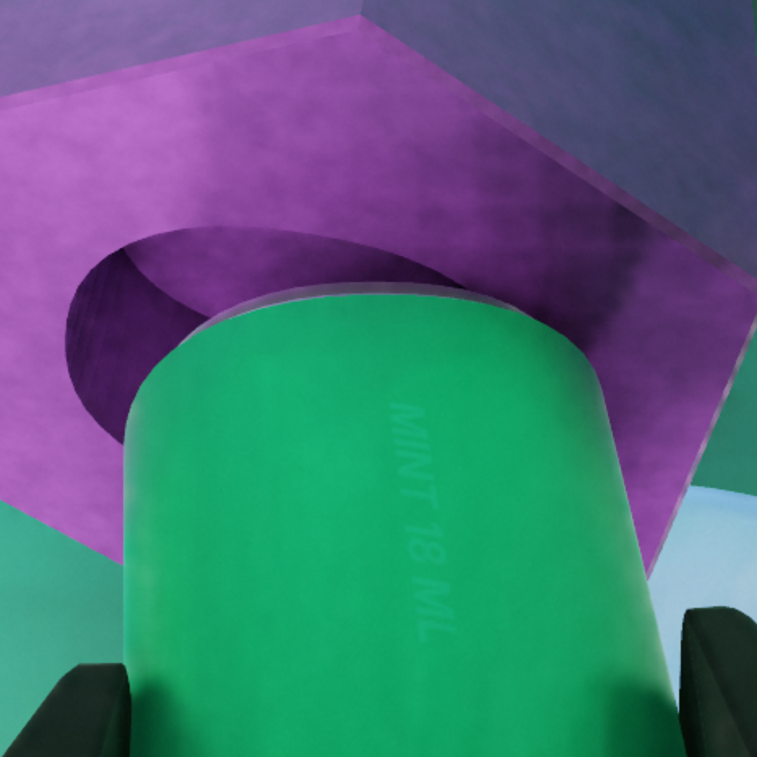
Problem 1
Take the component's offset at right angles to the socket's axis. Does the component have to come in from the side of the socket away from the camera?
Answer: No
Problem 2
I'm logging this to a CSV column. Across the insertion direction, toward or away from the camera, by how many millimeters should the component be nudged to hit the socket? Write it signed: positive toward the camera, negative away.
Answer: -4.4
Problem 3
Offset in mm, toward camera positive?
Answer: 4.4 mm
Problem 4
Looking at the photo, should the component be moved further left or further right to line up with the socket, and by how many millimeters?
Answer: Further left, 4.5 mm
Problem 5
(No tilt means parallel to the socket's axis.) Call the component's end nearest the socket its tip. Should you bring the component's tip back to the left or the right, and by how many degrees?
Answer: The right, 11°
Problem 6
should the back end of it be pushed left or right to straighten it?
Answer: left
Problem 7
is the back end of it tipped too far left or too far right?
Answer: right
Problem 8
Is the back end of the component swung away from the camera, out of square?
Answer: No
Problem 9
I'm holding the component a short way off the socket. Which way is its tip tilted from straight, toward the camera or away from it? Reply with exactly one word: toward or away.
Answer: away
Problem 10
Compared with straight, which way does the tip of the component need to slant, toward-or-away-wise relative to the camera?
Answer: Toward the camera
